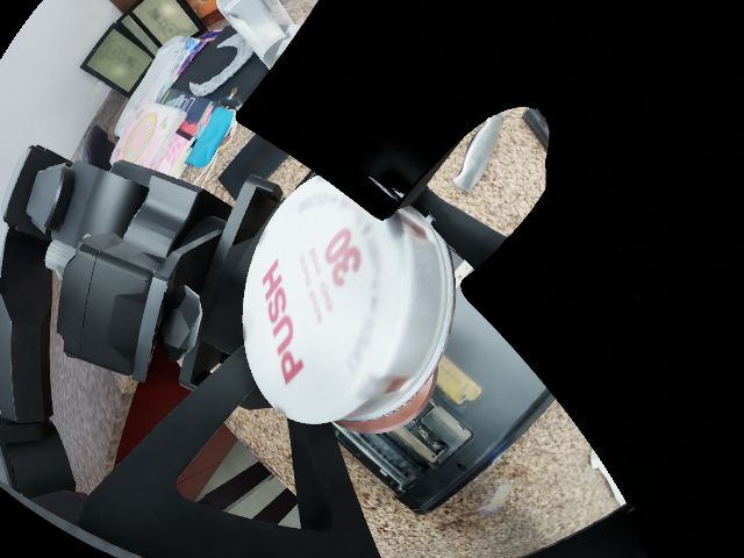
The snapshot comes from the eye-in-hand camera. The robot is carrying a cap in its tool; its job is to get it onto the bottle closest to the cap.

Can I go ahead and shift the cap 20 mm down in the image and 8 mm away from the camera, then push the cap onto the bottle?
No. Swing the cap's tail end 12 degrees down in the image and 24 degrees towards the camera, pivoting on its leading end. Then make that move, and push it straight on.
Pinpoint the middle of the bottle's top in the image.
(364,366)
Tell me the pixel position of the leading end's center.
(344,300)
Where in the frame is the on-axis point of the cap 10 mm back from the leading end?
(313,293)
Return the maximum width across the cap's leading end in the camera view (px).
236
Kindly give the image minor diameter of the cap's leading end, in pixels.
171
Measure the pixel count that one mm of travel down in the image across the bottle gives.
2.9
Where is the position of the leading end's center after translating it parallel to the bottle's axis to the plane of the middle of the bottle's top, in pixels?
(372,304)
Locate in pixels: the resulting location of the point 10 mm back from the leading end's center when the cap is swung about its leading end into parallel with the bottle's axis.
(329,297)
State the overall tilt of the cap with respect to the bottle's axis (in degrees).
27
